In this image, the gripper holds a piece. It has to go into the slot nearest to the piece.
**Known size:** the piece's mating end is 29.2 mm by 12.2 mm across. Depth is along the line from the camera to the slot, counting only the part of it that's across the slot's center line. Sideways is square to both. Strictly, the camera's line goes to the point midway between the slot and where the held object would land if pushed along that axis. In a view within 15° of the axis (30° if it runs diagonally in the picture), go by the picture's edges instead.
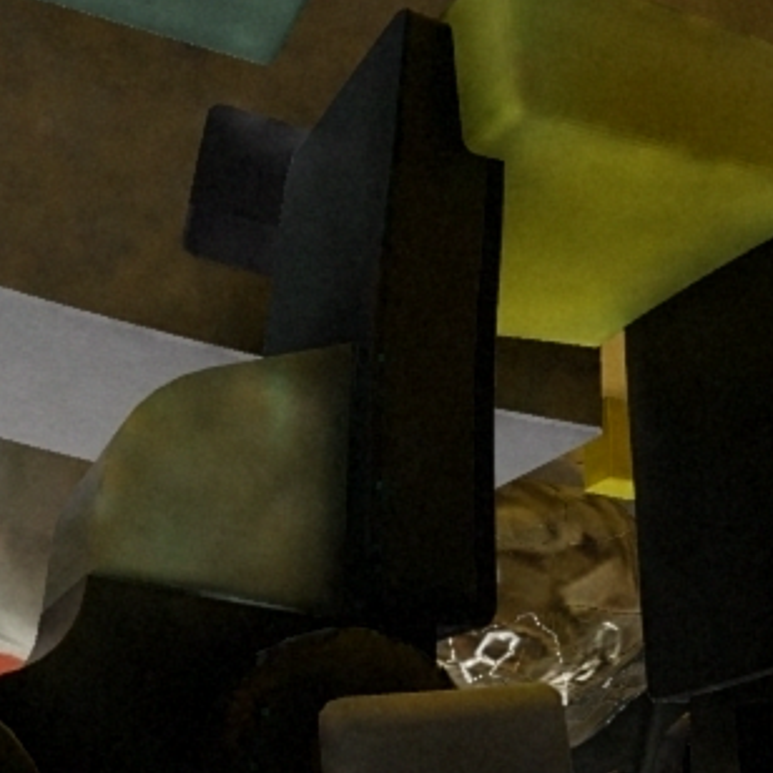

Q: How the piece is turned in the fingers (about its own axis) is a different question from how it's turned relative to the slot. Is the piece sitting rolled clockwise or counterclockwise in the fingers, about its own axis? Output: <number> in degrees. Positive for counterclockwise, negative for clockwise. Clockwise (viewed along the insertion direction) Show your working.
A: Across its leading end, its midline runs from (448, 208) to (455, 335)
Square in the fingers, that would run from (454, 210) to (448, 334)
So it's rolled about 7° counterclockwise
Final answer: +7
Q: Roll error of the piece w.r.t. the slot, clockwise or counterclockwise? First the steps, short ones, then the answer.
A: Across its leading end, its midline runs from (448, 208) to (455, 335)
Matched to the slot, that would run from (455, 210) to (447, 333)
So it's rolled about 7° counterclockwise
Final answer: counterclockwise
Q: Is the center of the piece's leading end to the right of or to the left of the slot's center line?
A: right
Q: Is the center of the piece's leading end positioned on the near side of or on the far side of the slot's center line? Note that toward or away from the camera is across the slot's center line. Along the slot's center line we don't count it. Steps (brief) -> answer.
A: Leading end at (451, 270), slot at (370, 221)
Gap along the axis ≈ 4.8 mm
Pushed straight in, it lands at (429, 291)
Its miss has a component of 9.8 px to the near side
Scale that way ≈ 9.32 px/mm
Offset = 9.8 / 9.32 = 1.1 mm
Final answer: near side
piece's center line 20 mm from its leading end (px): (583, 166)
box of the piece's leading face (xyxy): [295, 176, 595, 352]
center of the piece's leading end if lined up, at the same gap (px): (390, 197)
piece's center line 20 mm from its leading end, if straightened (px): (568, 161)
